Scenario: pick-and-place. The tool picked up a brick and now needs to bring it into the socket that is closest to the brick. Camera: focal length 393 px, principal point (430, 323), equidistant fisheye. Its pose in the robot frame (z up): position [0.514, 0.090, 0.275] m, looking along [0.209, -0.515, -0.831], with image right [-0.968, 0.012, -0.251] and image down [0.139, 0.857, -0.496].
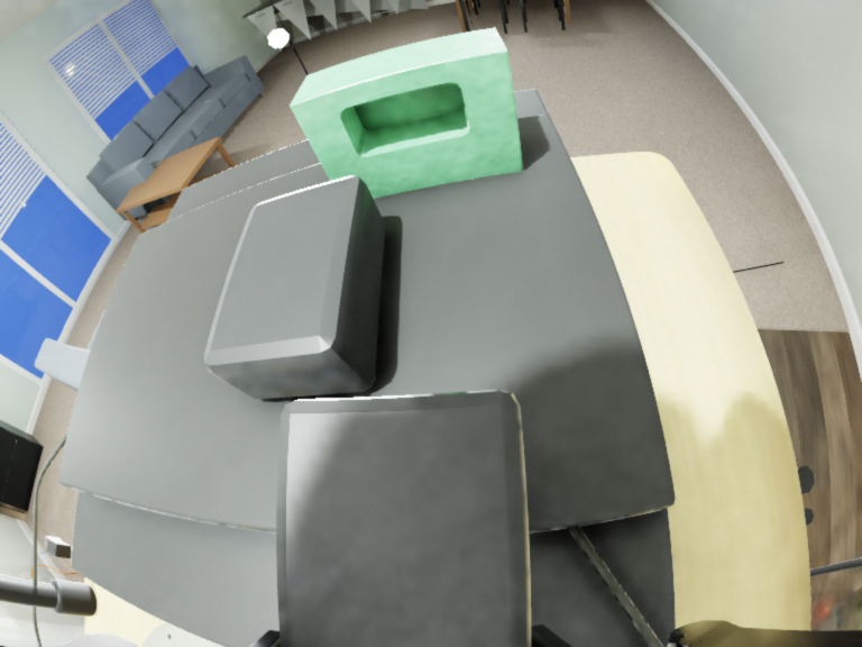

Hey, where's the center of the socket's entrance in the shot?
(405, 121)
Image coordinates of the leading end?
(403, 405)
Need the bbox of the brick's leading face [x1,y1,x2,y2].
[282, 384, 513, 417]
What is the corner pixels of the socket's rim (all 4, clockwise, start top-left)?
(337, 110), (459, 80), (471, 134), (359, 159)
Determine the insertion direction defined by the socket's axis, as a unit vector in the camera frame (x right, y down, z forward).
[-0.01, -0.86, 0.52]
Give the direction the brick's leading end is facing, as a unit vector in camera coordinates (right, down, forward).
[-0.03, -0.91, 0.41]
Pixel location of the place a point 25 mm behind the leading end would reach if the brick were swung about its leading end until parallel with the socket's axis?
(401, 490)
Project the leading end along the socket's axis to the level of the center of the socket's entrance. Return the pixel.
(412, 121)
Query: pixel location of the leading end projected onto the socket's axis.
(390, 404)
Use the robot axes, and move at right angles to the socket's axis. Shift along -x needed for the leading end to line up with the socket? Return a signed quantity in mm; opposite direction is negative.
-3.5
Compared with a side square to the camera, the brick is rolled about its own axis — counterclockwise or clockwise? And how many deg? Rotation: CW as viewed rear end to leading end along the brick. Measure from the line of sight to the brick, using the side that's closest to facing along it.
12° counterclockwise
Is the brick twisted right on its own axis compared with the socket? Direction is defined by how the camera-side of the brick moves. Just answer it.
Yes
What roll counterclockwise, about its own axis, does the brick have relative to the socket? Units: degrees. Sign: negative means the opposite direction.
-6
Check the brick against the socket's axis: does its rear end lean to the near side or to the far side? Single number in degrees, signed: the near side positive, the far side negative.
-6
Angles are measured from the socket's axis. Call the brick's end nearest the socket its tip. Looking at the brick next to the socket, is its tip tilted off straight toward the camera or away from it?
Its tip is tilted off toward the camera.
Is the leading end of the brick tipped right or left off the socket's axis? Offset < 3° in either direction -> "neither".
neither
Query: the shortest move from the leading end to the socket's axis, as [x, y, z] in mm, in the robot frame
[3.5, 0.0, 1.5]
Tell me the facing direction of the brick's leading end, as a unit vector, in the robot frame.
[-0.01, -0.99, 0.11]
